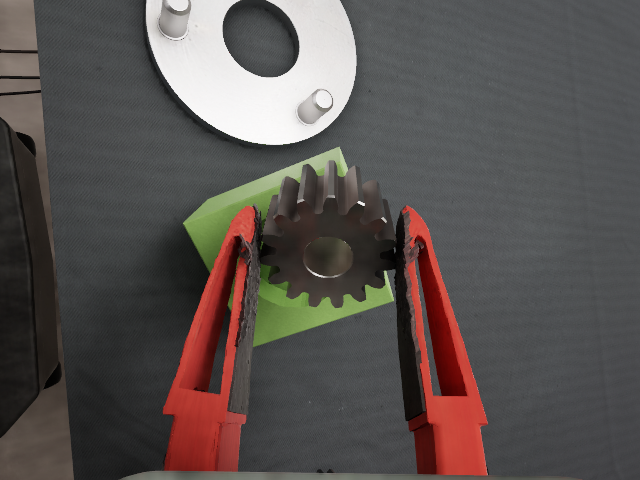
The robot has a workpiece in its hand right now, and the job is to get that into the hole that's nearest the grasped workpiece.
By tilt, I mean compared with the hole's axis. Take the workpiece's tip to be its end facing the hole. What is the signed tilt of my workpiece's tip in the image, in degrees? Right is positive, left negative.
-2°
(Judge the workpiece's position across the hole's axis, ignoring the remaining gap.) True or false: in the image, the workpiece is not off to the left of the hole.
True
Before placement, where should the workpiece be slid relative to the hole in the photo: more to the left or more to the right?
It should be slid more to the left.
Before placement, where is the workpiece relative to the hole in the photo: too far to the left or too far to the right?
It's too far to the right.
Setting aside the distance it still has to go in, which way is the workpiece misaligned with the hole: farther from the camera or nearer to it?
Nearer
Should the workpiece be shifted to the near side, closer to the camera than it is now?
No
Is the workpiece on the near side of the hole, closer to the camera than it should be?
Yes
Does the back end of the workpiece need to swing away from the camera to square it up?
No
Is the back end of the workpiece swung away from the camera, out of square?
Yes
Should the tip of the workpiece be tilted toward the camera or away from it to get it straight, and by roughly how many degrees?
Away from the camera, 12°
